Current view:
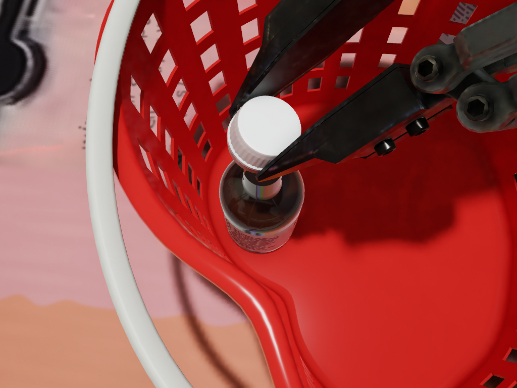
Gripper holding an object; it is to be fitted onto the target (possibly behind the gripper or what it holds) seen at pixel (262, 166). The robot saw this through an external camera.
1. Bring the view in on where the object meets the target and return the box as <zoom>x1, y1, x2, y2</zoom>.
<zoom>180, 90, 290, 200</zoom>
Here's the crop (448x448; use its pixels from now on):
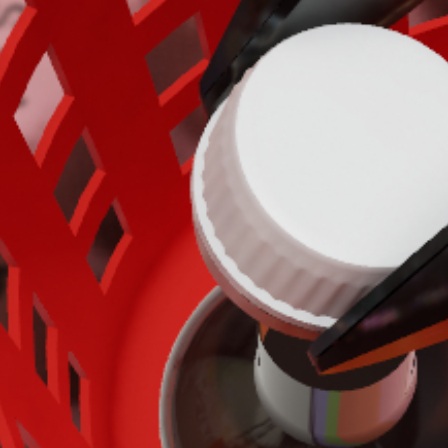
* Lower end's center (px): (318, 223)
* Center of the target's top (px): (337, 313)
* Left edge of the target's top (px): (254, 310)
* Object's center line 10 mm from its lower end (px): (349, 171)
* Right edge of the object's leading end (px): (442, 239)
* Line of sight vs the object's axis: 28°
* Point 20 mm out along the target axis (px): (342, 223)
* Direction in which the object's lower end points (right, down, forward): [-0.24, 0.30, 0.92]
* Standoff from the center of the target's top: 12 mm
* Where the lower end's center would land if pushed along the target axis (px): (317, 275)
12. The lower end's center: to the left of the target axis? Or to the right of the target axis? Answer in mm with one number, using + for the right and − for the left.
-2
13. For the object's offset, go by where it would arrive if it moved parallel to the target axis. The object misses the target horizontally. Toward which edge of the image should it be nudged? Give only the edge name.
right
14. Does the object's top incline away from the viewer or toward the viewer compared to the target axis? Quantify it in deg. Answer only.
1° away
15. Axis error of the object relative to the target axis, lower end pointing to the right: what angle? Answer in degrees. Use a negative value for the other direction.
-14
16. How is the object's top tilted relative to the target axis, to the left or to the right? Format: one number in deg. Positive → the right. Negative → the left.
14
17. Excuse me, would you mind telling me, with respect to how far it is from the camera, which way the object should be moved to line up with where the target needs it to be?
Nearer the camera
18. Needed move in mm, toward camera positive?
4 mm
